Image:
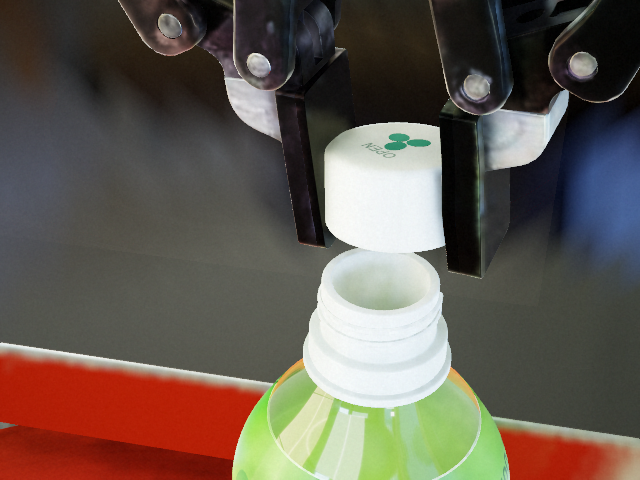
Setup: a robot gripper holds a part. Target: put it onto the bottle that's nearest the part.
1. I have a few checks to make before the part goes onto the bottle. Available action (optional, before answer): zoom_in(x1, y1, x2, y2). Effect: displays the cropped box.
zoom_in(270, 100, 530, 360)
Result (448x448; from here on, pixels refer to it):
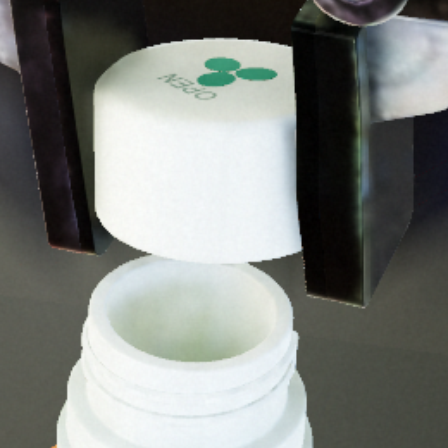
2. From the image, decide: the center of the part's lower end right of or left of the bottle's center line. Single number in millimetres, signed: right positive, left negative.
+2.8
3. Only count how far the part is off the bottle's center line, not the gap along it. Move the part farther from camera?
No
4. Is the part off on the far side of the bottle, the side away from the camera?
Yes
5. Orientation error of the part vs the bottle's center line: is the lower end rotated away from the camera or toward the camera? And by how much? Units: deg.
toward, 9°
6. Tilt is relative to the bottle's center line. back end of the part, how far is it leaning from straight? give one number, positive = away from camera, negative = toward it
+9°
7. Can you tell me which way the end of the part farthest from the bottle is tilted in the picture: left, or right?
Left
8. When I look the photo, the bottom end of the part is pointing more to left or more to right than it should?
right
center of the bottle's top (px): [191, 308]
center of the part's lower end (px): [219, 212]
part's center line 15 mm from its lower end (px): [220, 96]
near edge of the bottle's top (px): [186, 372]
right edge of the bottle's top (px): [294, 314]
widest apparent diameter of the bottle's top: 205 px
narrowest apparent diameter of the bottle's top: 122 px
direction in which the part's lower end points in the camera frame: [0.02, 0.90, 0.43]
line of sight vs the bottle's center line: 53°
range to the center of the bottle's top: 23.5 cm
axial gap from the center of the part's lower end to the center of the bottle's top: 10.9 mm
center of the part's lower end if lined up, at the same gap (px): [194, 235]
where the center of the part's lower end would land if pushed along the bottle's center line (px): [215, 285]
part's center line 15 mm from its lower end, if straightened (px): [226, 105]
